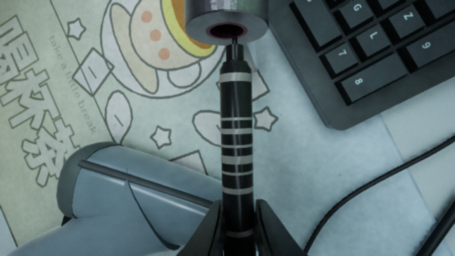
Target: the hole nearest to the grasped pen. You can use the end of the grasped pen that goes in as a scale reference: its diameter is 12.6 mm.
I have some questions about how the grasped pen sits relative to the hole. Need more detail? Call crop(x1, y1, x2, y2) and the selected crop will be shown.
crop(140, 0, 300, 160)
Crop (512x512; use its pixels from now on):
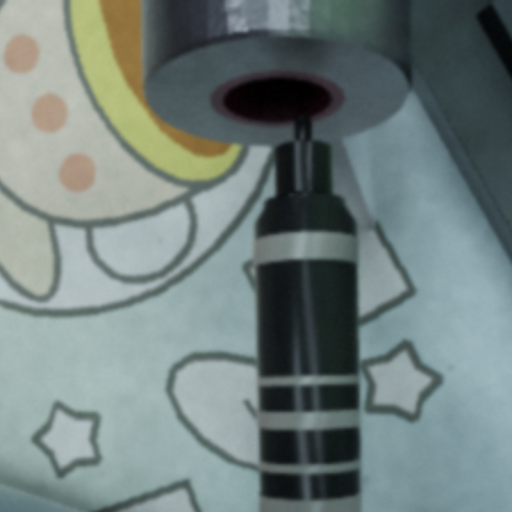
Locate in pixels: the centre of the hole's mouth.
(277, 101)
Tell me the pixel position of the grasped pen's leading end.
(302, 114)
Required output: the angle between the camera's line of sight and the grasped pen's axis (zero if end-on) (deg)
70 degrees
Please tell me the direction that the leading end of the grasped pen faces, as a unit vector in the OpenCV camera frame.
[-0.02, -1.00, -0.04]
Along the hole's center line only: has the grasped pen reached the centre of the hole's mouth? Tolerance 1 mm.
no
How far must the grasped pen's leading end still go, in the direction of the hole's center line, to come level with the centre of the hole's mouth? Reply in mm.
2.8 mm
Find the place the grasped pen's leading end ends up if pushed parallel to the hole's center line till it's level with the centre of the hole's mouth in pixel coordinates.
(302, 90)
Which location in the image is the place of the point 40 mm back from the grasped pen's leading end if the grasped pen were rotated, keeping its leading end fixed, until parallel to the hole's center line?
(308, 450)
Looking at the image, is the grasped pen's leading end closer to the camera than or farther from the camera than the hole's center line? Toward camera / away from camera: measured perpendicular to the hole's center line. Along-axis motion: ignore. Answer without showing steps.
closer
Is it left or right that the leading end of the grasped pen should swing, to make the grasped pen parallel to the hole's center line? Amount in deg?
0 degrees
